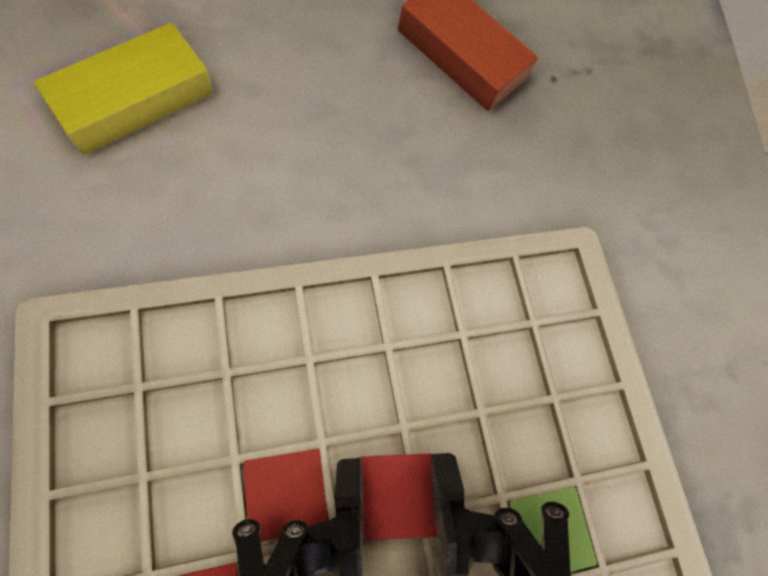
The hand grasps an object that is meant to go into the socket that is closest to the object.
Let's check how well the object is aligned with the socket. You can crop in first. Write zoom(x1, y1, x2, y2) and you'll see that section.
zoom(310, 346, 540, 576)
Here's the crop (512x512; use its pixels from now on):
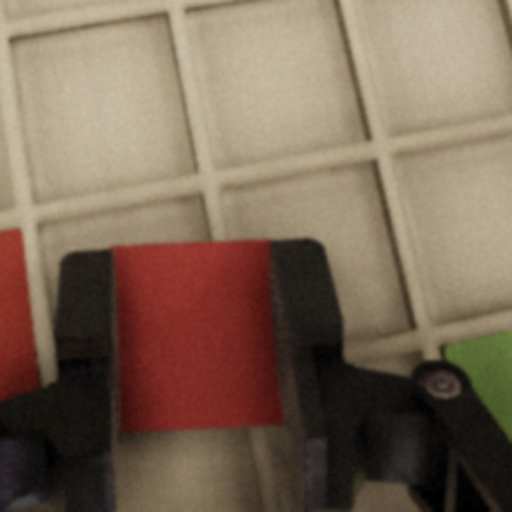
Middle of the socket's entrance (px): [136, 296]
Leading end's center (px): [194, 331]
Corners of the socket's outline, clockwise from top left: [35, 224], [203, 191], [238, 370], [63, 409]
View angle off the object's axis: 7°
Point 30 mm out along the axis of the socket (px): [158, 306]
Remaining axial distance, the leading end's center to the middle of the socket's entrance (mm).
Unclear from nearly end-on: about 0 to 16 mm. A look from the side would settle it.
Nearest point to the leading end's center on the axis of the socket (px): [137, 297]
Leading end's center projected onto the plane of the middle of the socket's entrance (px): [192, 330]
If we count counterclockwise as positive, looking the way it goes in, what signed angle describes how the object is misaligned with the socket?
-8°
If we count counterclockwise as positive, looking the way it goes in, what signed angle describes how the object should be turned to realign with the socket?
8°
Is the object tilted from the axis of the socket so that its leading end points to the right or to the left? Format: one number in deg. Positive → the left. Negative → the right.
-6
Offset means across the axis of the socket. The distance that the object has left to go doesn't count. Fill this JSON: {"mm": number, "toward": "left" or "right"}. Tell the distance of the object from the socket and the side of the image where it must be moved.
{"mm": 8.7, "toward": "left"}
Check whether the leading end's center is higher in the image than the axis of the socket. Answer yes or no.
No
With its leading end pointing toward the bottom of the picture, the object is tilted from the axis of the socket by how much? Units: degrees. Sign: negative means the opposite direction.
-3
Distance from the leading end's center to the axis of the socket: 9.9 mm
